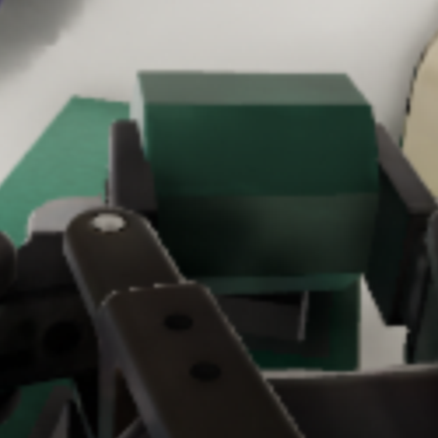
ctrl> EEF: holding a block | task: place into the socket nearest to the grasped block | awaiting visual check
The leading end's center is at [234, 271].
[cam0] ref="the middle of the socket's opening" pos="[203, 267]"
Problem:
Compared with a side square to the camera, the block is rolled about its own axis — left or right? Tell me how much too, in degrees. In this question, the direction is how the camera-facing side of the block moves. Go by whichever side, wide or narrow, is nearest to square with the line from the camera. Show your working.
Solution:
Across its leading end, its midline runs from [131, 272] to [333, 267]
Square to the camera, that would run from [132, 260] to [337, 280]
So it's rolled about 13° right
=> right, 13°
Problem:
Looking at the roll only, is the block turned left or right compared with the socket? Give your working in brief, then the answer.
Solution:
Across its leading end, its midline runs from [131, 272] to [333, 267]
Matched to the socket, that would run from [134, 256] to [337, 283]
So it's rolled about 17° right
=> right
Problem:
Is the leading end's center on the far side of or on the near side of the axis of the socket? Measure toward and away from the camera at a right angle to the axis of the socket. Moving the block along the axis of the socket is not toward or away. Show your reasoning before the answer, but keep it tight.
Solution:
Leading end at [234, 271], socket at [203, 267]
Gap along the axis ≈ 1.2 mm
Pushed straight in, it lands at [234, 276]
Its miss has a component of 5.8 px to the near side
Scale that way ≈ 2.69 px/mm
Offset = 5.8 / 2.69 = 2.2 mm
=> near side
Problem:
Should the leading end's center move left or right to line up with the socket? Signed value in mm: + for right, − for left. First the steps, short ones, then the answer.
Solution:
Leading end at [234, 271], socket at [203, 267]
Gap along the axis ≈ 1.2 mm
Pushed straight in, it lands at [234, 276]
Its miss has a component of 31.5 px right
Scale that way ≈ 5.13 px/mm
Offset = 31.5 / 5.13 = 6.1 mm
=> -6.1
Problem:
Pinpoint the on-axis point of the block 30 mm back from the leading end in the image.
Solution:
[248, 130]
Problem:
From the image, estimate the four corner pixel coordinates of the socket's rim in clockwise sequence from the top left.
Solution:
[123, 205], [313, 232], [303, 341], [72, 304]
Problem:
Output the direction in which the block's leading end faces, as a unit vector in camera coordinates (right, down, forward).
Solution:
[-0.05, 0.95, 0.32]
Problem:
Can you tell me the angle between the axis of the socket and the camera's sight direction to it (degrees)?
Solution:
58°
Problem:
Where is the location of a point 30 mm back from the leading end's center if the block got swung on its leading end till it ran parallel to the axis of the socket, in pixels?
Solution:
[251, 129]
